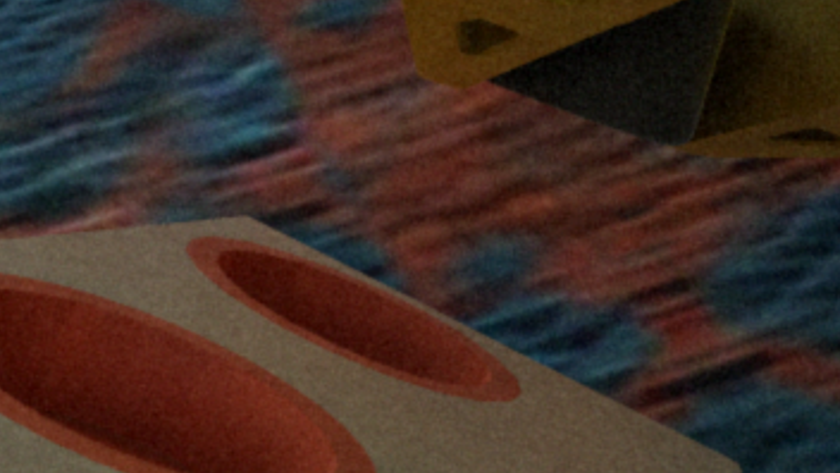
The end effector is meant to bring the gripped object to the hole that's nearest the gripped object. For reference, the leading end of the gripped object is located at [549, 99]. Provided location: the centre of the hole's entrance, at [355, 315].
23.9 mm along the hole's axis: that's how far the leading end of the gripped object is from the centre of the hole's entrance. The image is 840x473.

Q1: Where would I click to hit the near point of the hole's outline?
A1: [336, 345]
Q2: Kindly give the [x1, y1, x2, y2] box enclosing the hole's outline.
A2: [216, 250, 492, 385]
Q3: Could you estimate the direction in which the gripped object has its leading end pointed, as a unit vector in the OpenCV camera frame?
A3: [-0.33, 0.90, 0.29]
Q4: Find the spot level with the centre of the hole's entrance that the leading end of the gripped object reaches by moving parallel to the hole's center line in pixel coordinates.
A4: [436, 339]
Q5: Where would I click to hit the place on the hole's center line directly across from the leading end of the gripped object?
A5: [468, 65]
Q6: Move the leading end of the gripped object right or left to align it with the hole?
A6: left
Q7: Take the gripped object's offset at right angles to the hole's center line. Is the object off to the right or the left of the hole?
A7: It's off to the right.
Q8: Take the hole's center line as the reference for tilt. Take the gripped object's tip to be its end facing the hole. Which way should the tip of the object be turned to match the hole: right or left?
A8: Left
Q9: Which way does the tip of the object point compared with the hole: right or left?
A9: Right
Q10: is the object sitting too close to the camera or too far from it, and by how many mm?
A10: too far from the camera, 5 mm
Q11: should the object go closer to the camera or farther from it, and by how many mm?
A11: closer to the camera, 5 mm
